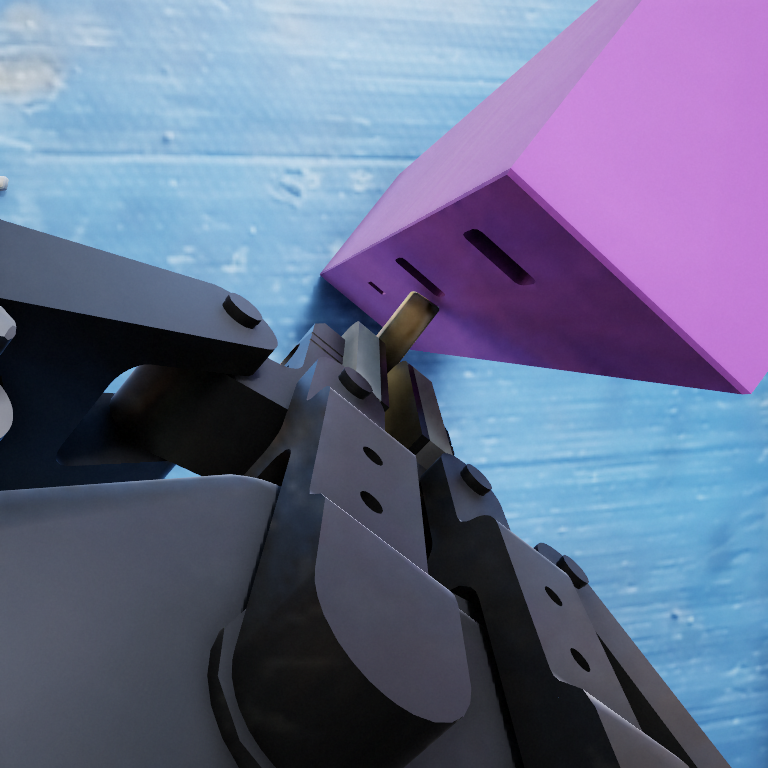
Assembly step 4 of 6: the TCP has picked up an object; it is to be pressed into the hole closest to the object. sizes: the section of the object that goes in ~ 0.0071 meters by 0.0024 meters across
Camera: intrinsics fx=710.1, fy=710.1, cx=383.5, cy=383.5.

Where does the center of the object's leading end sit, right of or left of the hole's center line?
Right

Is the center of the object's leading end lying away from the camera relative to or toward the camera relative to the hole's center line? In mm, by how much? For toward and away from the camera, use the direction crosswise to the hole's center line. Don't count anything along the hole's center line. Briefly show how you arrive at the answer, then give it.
Leading end at [427, 297], hole at [420, 277]
Gap along the axis ≈ 0.5 mm
Pushed straight in, it lands at [429, 296]
Its miss has a component of 8.8 px away from the camera
Scale that way ≈ 1.06 px/mm
Offset = 8.8 / 1.06 = 8.3 mm
Final answer: Away, 8.3 mm

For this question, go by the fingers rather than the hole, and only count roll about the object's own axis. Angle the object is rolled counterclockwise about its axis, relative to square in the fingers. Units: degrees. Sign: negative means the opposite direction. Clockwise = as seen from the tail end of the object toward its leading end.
-6

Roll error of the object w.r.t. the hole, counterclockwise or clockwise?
Clockwise
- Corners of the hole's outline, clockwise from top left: [393, 259], [401, 256], [447, 295], [437, 297]
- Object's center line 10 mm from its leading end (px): [398, 335]
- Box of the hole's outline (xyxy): [393, 256, 447, 297]
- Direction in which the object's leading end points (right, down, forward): [0.61, -0.79, 0.08]
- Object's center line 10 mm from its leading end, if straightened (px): [398, 335]
